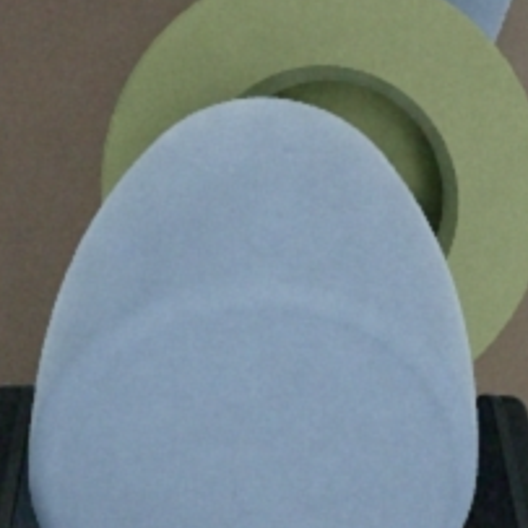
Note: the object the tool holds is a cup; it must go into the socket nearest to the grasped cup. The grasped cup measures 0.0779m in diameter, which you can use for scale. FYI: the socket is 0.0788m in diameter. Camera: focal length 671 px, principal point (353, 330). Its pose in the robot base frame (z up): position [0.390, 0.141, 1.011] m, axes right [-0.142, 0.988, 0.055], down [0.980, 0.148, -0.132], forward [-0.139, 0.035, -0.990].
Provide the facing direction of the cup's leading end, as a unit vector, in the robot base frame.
[-0.48, -0.13, -0.87]
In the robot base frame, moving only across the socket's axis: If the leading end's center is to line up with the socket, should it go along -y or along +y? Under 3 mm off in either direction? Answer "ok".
+y
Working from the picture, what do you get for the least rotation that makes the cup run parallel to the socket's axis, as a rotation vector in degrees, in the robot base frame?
[7, -7, -3]
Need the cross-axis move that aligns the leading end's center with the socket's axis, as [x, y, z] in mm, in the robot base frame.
[-11.4, 11.8, 4.6]
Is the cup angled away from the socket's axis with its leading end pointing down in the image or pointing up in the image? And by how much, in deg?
8.0 deg up
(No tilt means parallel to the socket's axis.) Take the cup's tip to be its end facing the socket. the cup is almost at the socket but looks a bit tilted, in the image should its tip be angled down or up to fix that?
its tip should be angled down.
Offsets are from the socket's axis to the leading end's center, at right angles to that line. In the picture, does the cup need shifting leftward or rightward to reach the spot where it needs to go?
It needs shifting rightward.
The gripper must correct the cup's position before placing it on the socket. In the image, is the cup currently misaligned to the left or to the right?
To the left
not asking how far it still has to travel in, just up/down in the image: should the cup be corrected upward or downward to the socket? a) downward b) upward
b
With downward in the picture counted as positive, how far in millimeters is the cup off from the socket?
+10.3 mm
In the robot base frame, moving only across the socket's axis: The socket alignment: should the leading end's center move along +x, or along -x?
-x
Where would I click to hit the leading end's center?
(269, 254)
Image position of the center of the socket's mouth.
(324, 208)
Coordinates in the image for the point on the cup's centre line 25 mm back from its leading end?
(268, 284)
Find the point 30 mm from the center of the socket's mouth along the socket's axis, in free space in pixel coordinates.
(318, 216)
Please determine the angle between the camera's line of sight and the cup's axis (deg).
15.7
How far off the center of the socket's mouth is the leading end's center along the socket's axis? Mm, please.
Can't tell exactly from nearly end-on: roughly 16 to 37 mm. A side view would help.
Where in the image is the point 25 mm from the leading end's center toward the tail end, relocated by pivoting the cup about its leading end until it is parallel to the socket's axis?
(255, 269)
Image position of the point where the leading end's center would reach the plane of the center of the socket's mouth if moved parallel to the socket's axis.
(279, 243)
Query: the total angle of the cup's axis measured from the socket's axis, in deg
10.2
